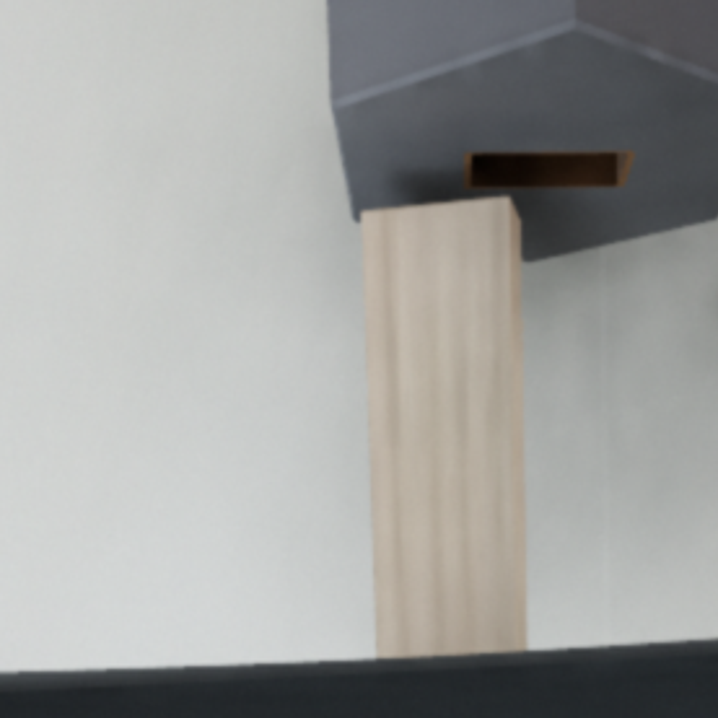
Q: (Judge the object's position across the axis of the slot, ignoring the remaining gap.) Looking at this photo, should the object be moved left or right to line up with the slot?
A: It should be moved right.
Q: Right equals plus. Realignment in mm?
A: 12.3 mm
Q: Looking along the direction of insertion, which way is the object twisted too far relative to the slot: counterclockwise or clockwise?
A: counterclockwise
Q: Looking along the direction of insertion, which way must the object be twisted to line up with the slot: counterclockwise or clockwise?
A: clockwise
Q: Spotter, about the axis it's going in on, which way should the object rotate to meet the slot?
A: Clockwise
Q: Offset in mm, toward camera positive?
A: 4.3 mm
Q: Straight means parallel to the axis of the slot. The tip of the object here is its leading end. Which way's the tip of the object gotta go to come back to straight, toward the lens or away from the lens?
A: Away
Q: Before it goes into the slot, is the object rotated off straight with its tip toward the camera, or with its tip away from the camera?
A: It's rotated with its tip toward the camera.
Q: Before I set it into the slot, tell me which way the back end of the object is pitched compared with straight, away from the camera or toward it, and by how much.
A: Away from the camera by 3°
